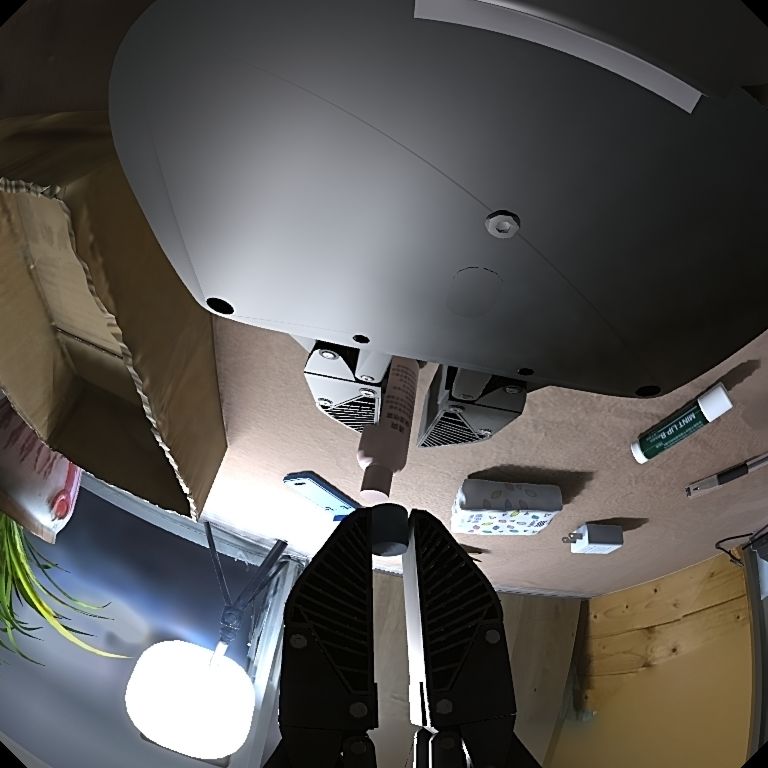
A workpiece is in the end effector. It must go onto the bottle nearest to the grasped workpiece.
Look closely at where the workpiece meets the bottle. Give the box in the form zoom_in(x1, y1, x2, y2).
zoom_in(330, 450, 440, 560)
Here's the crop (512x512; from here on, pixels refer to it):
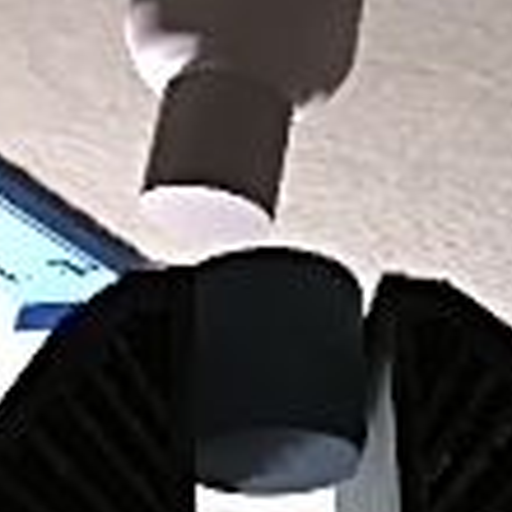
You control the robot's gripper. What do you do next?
Tilt the workpiece's tail end 10° left and 9° away from the camera, pivoting on its leading end. Move the workpiece 0.59 cm left and 0.63 cm away from the camera. Then slide it straight on.
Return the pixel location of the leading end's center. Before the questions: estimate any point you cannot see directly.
(265, 290)
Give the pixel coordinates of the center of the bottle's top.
(205, 216)
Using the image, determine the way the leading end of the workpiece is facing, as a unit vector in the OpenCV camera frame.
[-0.03, -0.65, 0.76]
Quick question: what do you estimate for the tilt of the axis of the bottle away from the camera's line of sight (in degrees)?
67°
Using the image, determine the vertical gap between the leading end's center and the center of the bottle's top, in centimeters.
0.81 cm
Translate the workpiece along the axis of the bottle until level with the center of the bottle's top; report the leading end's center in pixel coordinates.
(281, 198)
